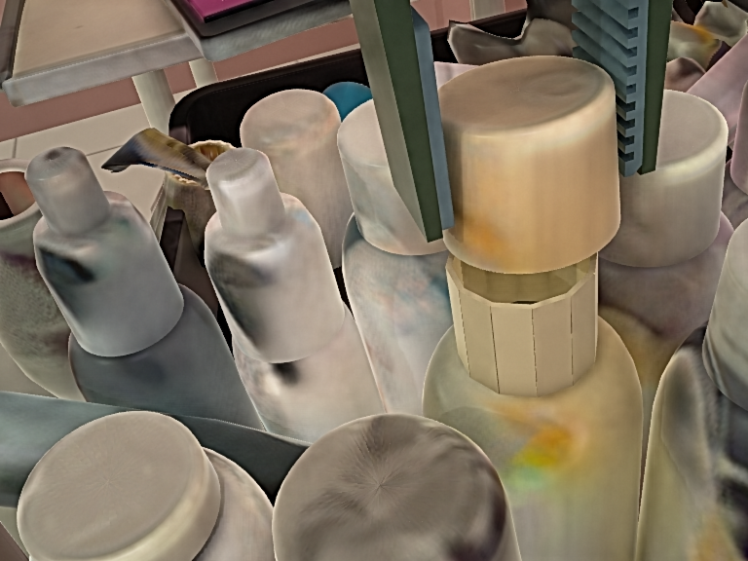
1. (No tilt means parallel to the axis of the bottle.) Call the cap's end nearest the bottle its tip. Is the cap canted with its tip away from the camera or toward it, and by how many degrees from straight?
Tip toward the camera, 7°

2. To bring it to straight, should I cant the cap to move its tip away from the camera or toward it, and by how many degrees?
Tip away from the camera, 7°

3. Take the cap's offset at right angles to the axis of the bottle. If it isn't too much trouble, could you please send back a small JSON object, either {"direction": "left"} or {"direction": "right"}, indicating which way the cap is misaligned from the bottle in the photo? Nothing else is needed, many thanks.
{"direction": "right"}

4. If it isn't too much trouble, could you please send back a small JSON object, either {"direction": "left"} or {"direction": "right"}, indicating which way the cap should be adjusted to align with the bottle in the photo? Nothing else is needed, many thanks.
{"direction": "left"}

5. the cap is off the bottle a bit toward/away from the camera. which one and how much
away, 6.0 mm

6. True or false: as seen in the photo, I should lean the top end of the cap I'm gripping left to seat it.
False

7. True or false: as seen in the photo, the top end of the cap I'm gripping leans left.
True

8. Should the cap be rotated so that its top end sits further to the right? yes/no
yes
